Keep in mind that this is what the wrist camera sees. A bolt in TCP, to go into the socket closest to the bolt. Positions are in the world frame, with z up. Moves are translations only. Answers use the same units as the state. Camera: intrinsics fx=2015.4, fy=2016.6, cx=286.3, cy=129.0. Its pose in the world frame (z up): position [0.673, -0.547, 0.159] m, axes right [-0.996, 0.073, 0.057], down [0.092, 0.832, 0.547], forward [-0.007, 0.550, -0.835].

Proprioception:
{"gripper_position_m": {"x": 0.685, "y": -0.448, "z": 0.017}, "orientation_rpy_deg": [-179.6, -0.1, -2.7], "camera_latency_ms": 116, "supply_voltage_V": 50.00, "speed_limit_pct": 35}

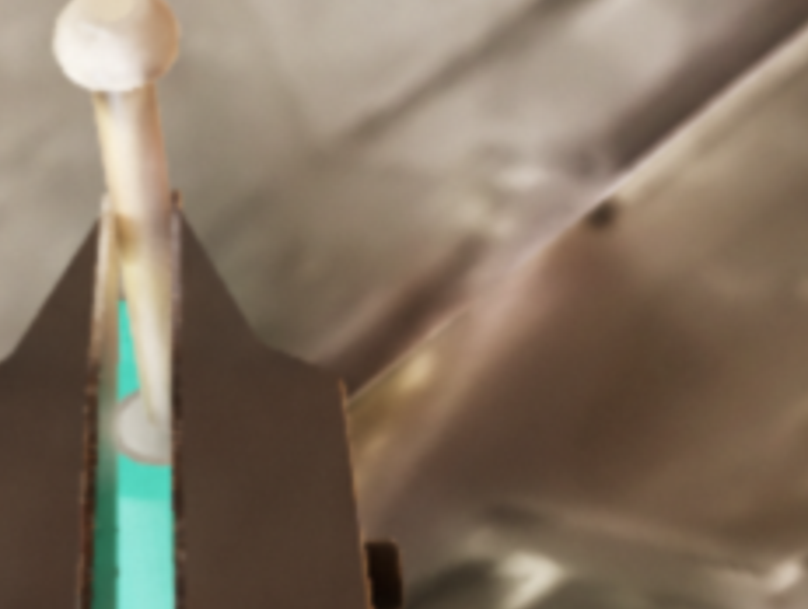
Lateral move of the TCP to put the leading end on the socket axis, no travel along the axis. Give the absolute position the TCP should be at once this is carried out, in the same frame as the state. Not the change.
{"x": 0.685, "y": -0.448, "z": 0.017}
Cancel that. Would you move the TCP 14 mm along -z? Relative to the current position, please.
{"x": 0.000, "y": 0.000, "z": -0.014}
